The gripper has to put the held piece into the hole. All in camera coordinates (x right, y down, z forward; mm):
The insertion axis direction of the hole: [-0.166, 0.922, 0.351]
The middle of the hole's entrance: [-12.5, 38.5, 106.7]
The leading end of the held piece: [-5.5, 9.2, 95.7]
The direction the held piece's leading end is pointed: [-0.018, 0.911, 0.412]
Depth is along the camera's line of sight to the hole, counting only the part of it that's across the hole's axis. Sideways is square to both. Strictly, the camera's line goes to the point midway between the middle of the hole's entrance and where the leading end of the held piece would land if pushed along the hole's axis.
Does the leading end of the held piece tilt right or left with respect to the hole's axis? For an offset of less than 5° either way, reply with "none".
Right

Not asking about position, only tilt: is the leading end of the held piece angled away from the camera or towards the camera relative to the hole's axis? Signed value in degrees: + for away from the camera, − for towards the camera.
4

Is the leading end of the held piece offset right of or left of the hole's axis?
Right
